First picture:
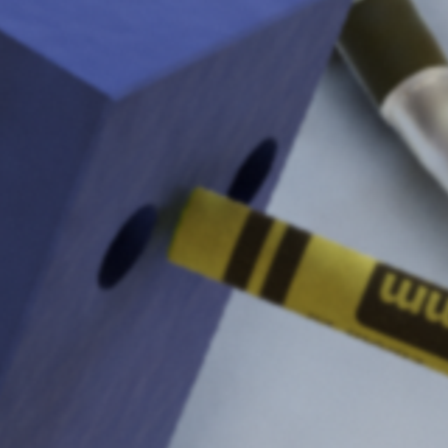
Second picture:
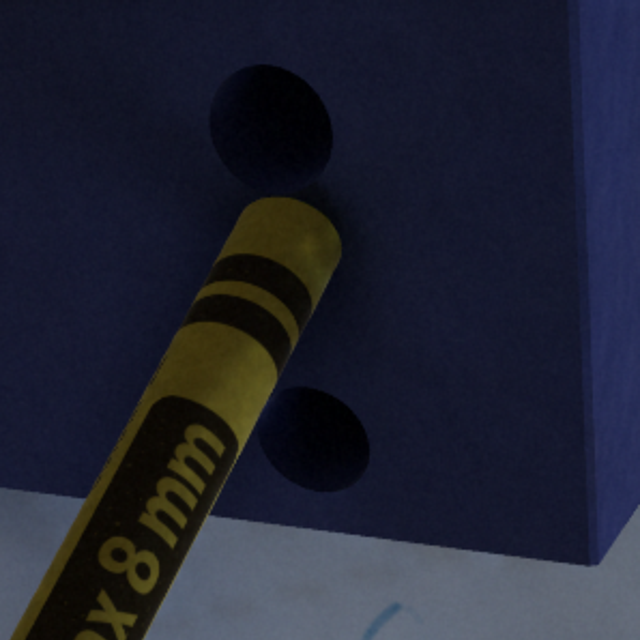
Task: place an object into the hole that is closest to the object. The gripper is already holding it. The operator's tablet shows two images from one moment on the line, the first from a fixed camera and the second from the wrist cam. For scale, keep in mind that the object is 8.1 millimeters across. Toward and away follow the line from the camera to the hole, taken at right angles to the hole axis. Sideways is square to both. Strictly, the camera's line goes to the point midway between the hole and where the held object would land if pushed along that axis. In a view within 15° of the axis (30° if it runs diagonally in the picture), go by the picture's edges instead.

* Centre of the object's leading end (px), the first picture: [180, 222]
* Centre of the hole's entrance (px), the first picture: [127, 246]
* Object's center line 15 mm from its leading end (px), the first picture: [318, 279]
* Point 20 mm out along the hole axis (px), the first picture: [292, 348]
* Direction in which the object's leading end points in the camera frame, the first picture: [-0.92, -0.38, 0.06]
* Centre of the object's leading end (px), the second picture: [291, 234]
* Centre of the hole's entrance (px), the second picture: [269, 130]
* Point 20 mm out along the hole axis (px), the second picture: [132, 263]
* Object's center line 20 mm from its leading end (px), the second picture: [184, 437]
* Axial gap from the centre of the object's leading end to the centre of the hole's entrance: 1.6 mm
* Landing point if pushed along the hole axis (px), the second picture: [301, 224]
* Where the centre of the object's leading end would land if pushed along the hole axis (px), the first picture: [167, 214]
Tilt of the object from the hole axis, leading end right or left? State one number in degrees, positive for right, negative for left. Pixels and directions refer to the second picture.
-13
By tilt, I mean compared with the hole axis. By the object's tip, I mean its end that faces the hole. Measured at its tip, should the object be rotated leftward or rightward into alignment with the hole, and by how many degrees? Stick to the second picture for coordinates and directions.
Rightward, 13°
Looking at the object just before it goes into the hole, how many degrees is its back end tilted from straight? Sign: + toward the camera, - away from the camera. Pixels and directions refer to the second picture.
-10°
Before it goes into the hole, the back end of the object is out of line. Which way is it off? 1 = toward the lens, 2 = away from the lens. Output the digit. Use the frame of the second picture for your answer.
2
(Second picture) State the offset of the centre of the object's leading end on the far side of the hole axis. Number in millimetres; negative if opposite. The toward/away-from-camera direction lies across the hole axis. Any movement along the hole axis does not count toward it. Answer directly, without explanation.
3.6
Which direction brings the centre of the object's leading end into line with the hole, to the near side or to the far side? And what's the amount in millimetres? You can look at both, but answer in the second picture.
3.6 mm to the near side
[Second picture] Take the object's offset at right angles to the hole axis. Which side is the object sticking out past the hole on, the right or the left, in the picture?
right
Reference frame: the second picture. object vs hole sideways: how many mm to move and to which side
6.6 mm, left
